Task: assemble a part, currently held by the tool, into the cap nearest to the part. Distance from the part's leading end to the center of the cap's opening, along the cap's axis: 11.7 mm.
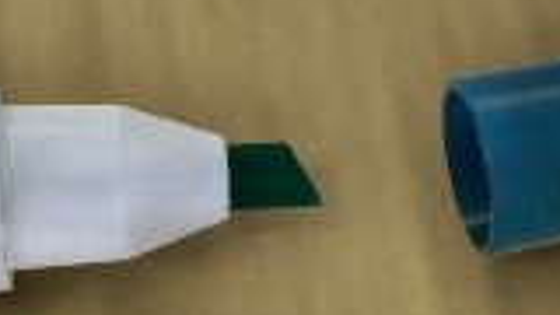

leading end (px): (320, 183)
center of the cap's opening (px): (467, 168)
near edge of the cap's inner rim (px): (485, 165)
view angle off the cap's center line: 77°
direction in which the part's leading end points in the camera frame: [0.98, -0.06, 0.20]
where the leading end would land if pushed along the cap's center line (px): (461, 155)
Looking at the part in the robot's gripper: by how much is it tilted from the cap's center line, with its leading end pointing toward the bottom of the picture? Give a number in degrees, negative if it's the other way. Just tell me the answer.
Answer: 9
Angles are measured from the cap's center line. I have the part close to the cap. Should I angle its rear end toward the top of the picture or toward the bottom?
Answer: Bottom
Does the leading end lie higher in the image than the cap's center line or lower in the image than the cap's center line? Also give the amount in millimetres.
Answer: higher, 1 mm
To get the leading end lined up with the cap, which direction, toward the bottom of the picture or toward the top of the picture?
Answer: down
